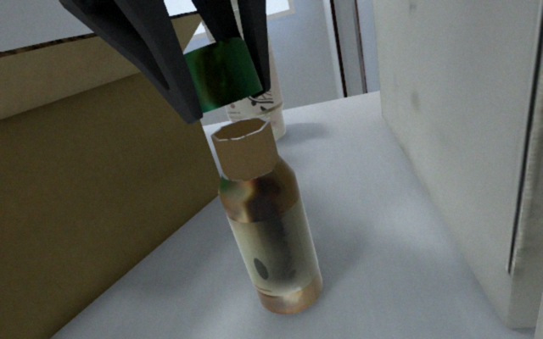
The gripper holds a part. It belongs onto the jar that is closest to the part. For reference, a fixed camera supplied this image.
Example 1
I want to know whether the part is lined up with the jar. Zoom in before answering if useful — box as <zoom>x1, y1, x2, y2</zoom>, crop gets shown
<zoom>150, 10, 300, 160</zoom>
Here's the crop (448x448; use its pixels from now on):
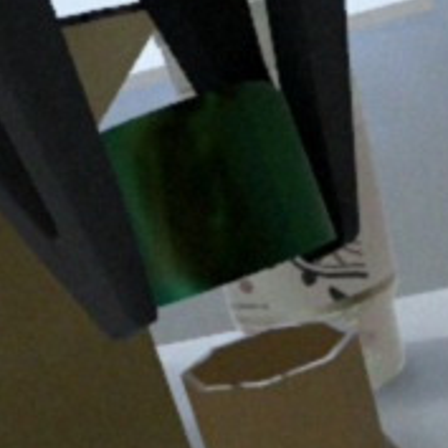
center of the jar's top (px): [267, 352]
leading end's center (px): [232, 275]
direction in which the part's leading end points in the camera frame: [0.33, 0.90, 0.28]
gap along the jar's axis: 11.5 mm
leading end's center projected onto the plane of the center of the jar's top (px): [255, 349]
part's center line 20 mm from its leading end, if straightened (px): [189, 134]
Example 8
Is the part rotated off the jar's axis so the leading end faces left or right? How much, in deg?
right, 4°
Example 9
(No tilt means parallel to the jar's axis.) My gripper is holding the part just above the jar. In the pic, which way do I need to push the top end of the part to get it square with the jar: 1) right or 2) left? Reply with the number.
1
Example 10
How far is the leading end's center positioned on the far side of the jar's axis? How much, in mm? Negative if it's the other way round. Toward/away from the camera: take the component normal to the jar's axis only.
3.2
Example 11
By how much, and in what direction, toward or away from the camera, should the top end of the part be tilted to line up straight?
9° toward the camera
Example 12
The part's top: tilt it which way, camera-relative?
Toward the camera.
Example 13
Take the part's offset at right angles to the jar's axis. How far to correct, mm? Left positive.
-1.6 mm
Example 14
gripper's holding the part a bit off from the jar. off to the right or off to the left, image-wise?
to the left
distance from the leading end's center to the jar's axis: 3.6 mm
